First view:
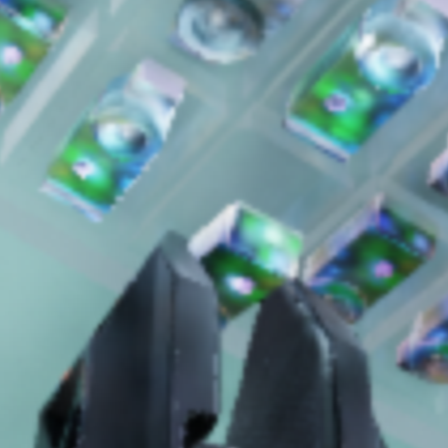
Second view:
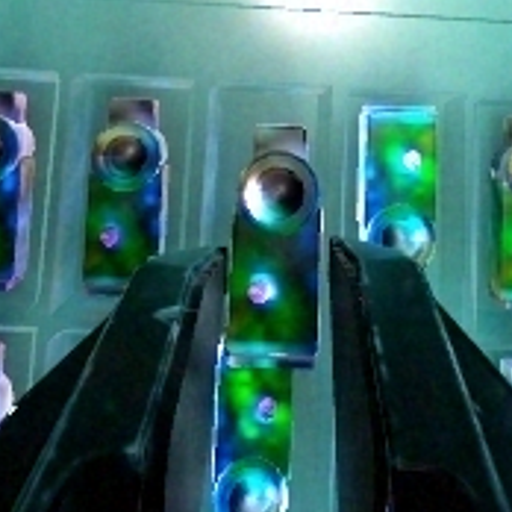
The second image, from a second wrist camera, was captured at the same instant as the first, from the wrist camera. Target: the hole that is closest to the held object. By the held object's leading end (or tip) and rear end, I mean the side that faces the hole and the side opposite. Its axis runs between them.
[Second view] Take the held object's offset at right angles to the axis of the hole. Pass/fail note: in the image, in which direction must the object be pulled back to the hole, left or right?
Left
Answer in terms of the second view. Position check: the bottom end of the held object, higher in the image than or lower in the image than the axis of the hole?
Lower
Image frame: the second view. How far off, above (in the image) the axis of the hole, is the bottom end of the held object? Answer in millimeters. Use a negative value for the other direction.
-3.8
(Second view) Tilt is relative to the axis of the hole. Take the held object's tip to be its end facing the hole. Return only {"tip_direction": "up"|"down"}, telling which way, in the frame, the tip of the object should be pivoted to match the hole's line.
{"tip_direction": "up"}
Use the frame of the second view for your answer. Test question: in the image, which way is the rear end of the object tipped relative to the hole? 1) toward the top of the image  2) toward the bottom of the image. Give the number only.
1
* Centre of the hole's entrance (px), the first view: [234, 220]
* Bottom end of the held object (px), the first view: [221, 259]
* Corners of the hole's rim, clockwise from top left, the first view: [241, 123], [355, 190], [228, 304], [124, 247]
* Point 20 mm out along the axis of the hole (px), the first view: [207, 313]
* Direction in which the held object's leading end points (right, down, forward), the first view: [0.15, -0.71, 0.68]
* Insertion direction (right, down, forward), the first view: [0.13, -0.63, 0.77]
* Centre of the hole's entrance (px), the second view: [265, 200]
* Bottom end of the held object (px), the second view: [276, 236]
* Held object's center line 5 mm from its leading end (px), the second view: [276, 238]
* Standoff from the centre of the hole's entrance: 11.9 mm
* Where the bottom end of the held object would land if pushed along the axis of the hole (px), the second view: [274, 223]
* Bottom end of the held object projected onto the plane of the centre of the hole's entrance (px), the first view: [236, 204]
